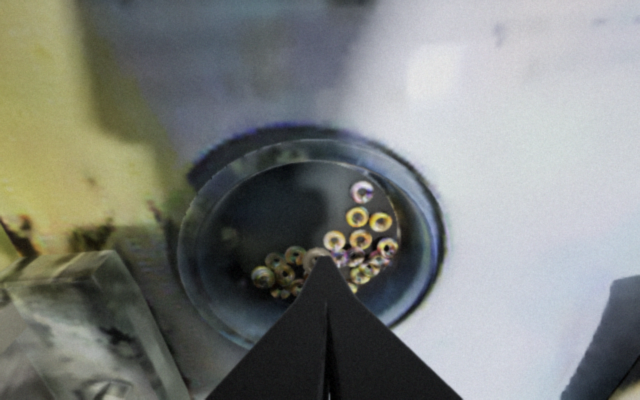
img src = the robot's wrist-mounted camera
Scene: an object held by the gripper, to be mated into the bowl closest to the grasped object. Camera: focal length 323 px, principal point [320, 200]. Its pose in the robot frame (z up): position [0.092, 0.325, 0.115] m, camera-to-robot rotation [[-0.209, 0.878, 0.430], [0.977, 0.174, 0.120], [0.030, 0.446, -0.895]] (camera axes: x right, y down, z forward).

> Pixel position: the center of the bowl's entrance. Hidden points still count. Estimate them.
[315, 272]
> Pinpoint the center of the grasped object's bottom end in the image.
[317, 259]
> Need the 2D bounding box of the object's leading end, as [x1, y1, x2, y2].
[302, 245, 332, 273]
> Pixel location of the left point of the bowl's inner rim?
[195, 277]
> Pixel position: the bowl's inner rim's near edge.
[311, 159]
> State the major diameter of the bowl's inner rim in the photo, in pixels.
241
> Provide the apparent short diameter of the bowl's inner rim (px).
193
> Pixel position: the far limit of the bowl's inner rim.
[318, 354]
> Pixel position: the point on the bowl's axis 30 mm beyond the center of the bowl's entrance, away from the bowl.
[317, 327]
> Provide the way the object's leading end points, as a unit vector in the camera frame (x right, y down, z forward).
[-0.02, -0.32, 0.95]
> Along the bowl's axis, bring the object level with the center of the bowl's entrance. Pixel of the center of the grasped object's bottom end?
[316, 237]
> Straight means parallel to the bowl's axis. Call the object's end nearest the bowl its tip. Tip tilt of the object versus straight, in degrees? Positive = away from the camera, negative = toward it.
+8°
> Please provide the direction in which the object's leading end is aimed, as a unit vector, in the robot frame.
[0.13, 0.04, -0.99]
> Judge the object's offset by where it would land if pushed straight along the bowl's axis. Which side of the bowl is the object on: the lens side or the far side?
the lens side
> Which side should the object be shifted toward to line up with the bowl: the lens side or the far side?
the far side
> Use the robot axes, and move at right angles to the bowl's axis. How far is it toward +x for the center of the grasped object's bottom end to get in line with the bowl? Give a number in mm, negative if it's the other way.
18
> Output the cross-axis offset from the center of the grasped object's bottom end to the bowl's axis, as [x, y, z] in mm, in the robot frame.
[18.1, 3.3, 0.0]
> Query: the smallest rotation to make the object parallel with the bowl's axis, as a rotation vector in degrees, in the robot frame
[-2, 7, 0]
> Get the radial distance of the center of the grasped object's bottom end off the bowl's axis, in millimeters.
18
